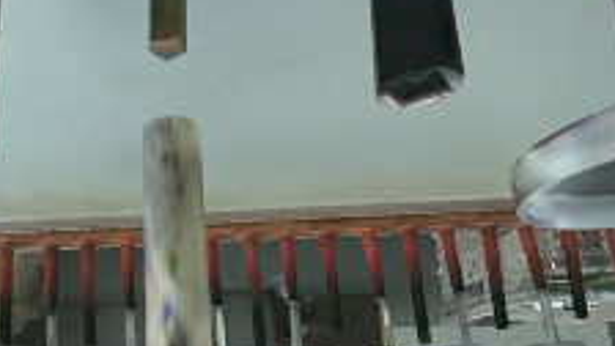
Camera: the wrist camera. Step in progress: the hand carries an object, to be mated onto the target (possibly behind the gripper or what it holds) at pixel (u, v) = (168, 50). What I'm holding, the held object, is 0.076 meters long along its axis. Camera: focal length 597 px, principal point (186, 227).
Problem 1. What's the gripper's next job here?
Tilt the object's back end 7.5 degrees to the far side, pivoting on its leading end. Move the object 7 mm to the near side. Then guide it straight on.
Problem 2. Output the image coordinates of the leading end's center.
(171, 131)
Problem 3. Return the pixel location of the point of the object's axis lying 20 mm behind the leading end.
(174, 215)
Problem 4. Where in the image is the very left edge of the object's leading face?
(142, 132)
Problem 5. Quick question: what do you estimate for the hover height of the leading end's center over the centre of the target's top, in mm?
15
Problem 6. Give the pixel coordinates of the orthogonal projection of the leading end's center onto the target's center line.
(170, 116)
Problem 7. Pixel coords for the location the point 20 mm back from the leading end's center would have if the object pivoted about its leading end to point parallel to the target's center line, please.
(174, 219)
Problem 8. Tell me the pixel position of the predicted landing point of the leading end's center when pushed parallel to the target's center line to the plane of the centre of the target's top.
(169, 69)
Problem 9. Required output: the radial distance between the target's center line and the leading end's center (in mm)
7
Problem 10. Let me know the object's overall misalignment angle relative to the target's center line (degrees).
7.5
